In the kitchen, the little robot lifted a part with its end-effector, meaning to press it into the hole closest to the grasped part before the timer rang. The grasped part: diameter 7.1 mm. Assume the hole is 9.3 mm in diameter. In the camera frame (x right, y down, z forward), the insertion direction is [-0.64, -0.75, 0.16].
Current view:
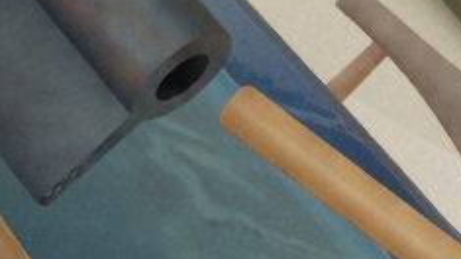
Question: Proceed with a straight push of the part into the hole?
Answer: Not yet. Tilt the part's back end 12 deg left and 3 deg to the near side, pivoting on its leading end. Shift the part 3 mm left and 1 mm to the near side. Then slide it straight in.
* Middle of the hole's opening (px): [182, 77]
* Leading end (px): [234, 104]
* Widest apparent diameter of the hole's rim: 67 px
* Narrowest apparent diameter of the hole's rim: 25 px
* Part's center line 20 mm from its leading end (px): [345, 188]
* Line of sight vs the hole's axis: 69 deg
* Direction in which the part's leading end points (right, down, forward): [-0.79, -0.60, 0.11]
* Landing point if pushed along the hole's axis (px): [201, 65]
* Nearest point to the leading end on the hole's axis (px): [215, 117]
